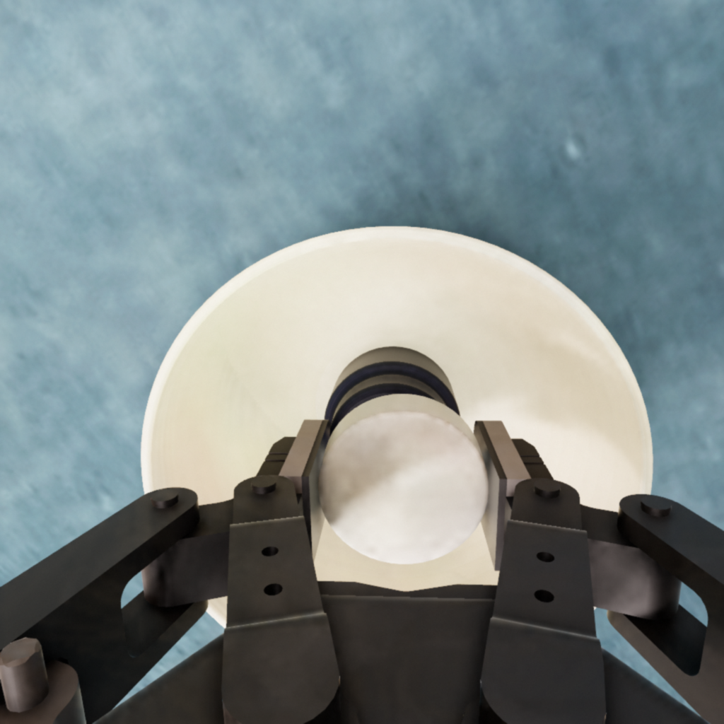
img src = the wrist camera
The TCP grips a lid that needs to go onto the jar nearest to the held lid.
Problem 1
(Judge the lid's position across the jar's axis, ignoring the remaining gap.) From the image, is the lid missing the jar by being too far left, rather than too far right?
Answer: No
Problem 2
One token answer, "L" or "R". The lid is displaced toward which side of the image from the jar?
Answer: R
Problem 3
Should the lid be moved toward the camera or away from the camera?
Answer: toward the camera
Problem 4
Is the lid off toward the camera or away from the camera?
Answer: away from the camera
